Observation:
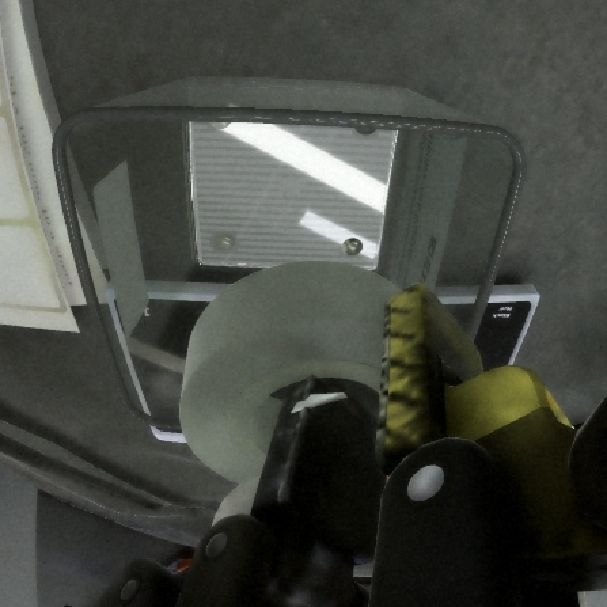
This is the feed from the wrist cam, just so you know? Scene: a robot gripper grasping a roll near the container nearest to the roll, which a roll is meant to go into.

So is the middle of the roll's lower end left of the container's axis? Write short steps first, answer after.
Leading end at [308, 362], container at [283, 321]
Gap along the axis ≈ 9.3 mm
Pushed straight in, it lands at [307, 334]
Its miss has a component of 24.7 px right
Scale that way ≈ 4.2 px/mm
Offset = 24.7 / 4.2 = 5.9 mm
Final answer: No

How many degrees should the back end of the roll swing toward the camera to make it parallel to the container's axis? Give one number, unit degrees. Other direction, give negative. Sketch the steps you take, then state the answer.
If it were straight, the roll would be seen about 48° from end-on
It's seen about 43° from end-on
Its back end leans 48 - 43 = 5° toward the camera, so its leading end points away from the camera
Final answer: -5

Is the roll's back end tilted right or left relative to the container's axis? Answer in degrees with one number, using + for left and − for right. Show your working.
Leading end at [308, 362]
10 mm back along its center line: [313, 394]
If it were straight, that would be at [309, 397]
The difference has a component of 4.4 px right
At about 4.79 px/mm, that's 4.4 / 4.79 = 0.9 mm
Its back end leans asin(0.9 / 10) = 5° that way, so its leading end points left
Final answer: -5

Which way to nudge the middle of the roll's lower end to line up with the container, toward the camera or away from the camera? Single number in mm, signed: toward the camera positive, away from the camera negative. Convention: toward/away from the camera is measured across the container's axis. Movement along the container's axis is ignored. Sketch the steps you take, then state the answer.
Leading end at [308, 362], container at [283, 321]
Gap along the axis ≈ 9.3 mm
Pushed straight in, it lands at [307, 334]
Its miss has a component of 12.2 px away from the camera
Scale that way ≈ 3.03 px/mm
Offset = 12.2 / 3.03 = 4.0 mm
Final answer: 4.0

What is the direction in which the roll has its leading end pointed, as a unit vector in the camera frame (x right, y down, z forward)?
[-0.17, -0.40, 0.90]
